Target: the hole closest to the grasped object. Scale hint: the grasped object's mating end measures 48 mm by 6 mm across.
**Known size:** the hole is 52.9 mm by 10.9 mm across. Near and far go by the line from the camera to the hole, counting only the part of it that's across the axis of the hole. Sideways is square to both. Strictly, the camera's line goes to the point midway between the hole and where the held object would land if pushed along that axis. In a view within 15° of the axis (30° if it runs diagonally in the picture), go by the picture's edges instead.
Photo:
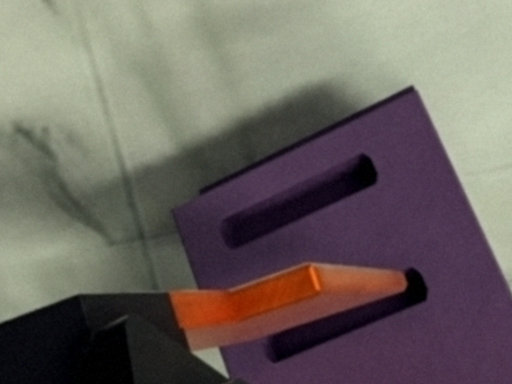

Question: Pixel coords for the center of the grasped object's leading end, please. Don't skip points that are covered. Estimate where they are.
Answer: (324, 305)
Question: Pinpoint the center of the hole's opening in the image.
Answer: (341, 316)
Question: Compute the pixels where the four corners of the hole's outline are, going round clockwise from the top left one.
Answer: (257, 332), (416, 264), (431, 298), (269, 365)
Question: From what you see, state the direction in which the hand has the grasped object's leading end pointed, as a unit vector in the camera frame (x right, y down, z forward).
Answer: [0.36, 0.01, 0.93]
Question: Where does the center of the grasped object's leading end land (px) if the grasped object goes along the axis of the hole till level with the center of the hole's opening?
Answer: (340, 315)
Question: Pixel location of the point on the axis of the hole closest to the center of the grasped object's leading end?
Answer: (325, 306)
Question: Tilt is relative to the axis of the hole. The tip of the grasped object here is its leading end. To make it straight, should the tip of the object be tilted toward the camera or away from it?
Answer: The tip should be tilted 5° toward the camera.
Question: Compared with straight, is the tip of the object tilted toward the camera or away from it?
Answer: The tip is tilted 5° away from the camera.
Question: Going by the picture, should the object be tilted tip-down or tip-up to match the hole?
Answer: tip-down
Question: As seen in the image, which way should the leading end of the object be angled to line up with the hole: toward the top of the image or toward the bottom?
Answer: bottom
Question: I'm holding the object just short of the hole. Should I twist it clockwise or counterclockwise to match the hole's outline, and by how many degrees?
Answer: Counterclockwise, 5 degrees.
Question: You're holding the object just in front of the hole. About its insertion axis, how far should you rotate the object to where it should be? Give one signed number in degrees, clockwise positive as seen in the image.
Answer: -5°
